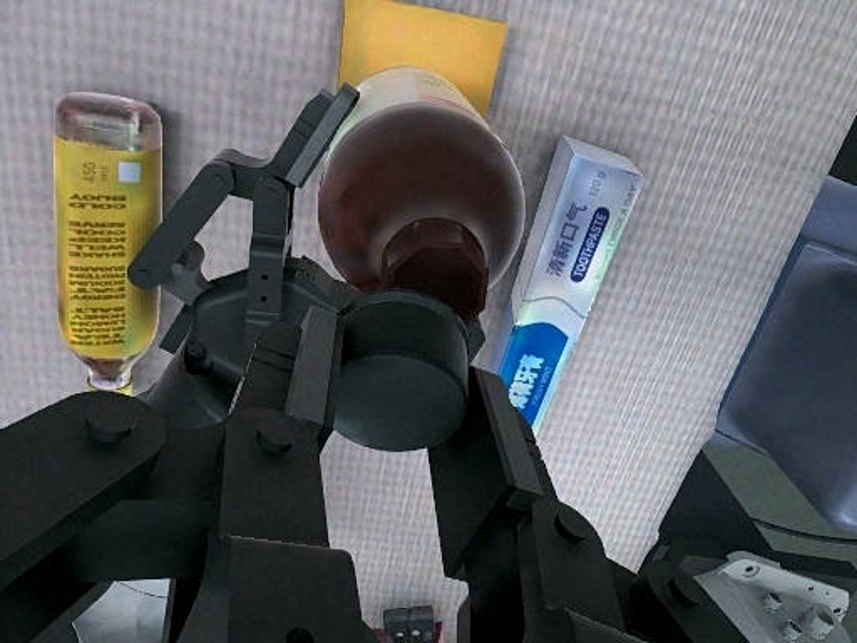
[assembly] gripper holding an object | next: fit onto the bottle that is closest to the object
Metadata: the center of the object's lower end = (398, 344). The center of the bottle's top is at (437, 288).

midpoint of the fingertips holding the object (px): (388, 395)
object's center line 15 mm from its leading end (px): (393, 397)
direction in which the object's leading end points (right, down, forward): [0.04, -0.65, 0.75]
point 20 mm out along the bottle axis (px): (447, 333)
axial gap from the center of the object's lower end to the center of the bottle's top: 10.2 mm
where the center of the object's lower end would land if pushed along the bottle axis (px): (397, 321)
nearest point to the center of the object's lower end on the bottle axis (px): (442, 309)
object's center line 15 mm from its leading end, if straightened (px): (401, 384)
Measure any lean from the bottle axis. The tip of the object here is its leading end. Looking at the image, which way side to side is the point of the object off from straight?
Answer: Right
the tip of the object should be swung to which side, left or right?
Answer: left
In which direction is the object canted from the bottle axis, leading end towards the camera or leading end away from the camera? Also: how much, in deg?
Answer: towards, 12 degrees
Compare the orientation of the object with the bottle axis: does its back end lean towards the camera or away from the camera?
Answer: away
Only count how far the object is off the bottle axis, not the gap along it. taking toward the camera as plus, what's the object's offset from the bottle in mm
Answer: -6.7 mm
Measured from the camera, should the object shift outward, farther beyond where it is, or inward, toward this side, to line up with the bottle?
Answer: Inward
